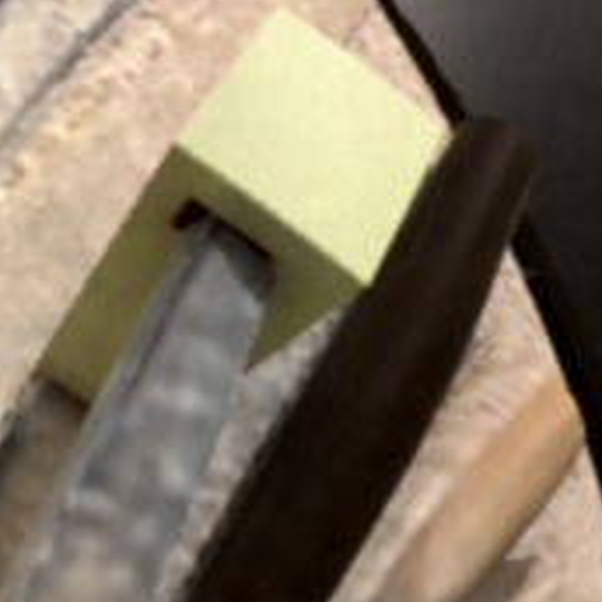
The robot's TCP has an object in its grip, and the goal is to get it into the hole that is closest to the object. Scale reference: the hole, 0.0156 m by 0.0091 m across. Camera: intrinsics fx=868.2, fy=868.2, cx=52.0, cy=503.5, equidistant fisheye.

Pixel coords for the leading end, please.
(231, 249)
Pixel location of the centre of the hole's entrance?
(223, 241)
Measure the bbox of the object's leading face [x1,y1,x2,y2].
[182, 211, 281, 284]
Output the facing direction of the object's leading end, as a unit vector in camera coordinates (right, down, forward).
[0.41, -0.86, 0.31]
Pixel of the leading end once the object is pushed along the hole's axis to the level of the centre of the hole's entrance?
(233, 246)
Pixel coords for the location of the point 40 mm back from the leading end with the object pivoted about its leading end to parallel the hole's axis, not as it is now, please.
(93, 465)
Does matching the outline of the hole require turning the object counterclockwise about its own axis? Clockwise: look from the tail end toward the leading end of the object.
Yes
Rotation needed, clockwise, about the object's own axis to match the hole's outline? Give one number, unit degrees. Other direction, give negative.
-15
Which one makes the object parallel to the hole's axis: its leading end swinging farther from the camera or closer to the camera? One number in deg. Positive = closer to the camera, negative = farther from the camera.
+3
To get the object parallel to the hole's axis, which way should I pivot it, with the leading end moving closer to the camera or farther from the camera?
Closer
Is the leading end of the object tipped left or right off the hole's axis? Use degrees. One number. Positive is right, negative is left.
-7
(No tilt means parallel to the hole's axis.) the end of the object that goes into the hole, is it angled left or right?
left
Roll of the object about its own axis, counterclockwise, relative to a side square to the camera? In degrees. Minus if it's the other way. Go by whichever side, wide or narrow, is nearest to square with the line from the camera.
-27
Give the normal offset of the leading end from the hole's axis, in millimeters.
1.6 mm
